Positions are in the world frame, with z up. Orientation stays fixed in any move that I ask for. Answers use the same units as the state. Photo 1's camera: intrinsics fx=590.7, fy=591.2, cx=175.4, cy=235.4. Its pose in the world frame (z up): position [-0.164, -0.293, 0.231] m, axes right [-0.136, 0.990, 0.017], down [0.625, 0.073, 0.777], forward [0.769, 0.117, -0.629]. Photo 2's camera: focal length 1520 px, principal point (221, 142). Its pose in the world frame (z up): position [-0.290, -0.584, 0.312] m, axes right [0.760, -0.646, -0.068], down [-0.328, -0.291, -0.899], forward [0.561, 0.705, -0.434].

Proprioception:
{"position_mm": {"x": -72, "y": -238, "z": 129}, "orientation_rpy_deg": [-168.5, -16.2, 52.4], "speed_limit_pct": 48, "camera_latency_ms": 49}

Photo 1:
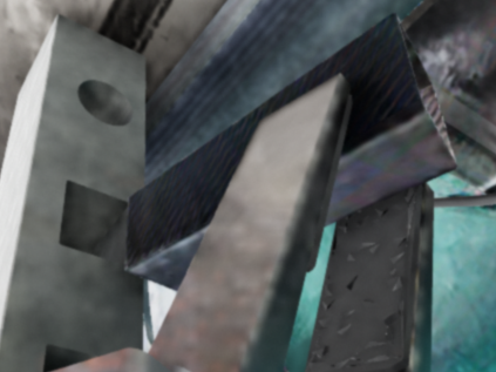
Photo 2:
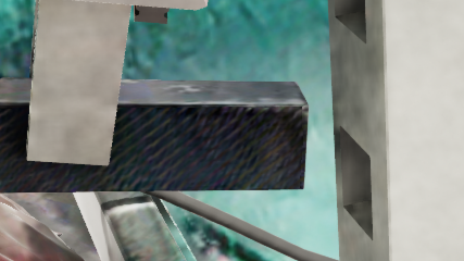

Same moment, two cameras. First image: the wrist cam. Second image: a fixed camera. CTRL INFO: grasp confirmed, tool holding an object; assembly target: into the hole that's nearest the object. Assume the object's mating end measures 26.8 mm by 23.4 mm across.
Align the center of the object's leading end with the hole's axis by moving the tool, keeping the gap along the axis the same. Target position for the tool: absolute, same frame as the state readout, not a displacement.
{"x": -78, "y": -251, "z": 118}
